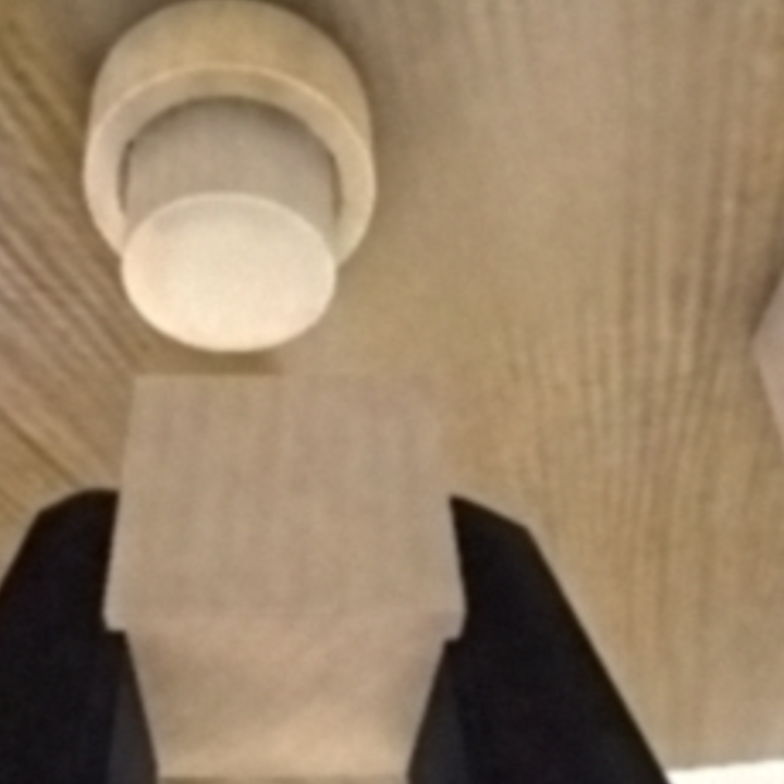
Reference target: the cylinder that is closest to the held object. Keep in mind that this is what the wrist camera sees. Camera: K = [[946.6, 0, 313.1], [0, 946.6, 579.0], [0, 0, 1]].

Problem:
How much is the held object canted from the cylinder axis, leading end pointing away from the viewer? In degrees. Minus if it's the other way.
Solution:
10
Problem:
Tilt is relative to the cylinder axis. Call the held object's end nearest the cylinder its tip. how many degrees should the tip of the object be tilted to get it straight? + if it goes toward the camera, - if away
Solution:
+10°
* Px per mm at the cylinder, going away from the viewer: 5.4
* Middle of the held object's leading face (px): [284, 476]
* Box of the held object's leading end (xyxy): [135, 372, 431, 560]
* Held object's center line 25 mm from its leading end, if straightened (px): [288, 687]
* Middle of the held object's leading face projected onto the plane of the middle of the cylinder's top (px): [280, 235]
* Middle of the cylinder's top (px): [229, 282]
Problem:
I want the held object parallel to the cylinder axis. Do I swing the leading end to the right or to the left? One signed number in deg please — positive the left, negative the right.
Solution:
1
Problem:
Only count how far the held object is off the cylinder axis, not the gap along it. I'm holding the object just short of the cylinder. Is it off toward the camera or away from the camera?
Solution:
It's off toward the camera.
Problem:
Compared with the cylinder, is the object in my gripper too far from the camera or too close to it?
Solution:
It's too close to the camera.
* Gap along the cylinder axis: 38 mm
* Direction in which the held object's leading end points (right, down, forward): [-0.02, -0.79, 0.61]
